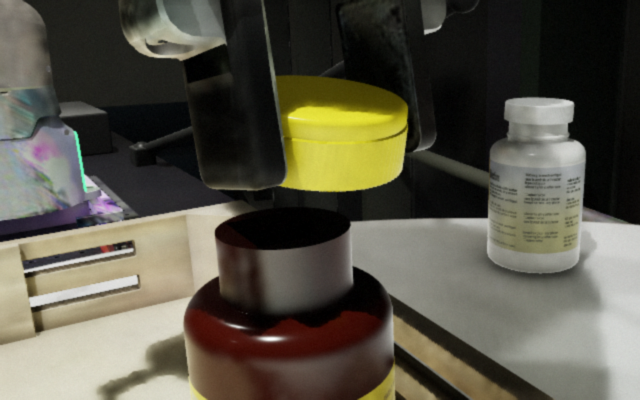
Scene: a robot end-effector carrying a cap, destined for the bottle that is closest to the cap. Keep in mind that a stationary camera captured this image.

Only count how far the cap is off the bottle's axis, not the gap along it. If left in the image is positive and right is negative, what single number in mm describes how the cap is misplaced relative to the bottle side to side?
-8.1 mm
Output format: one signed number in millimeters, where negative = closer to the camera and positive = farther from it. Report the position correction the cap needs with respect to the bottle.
2.1
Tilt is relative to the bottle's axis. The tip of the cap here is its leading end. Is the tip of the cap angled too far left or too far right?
Too far left
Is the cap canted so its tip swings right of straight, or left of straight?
Left
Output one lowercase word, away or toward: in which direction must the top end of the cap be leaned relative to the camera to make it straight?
away
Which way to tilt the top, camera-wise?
Away from the camera.
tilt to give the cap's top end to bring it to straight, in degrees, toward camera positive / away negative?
-8°
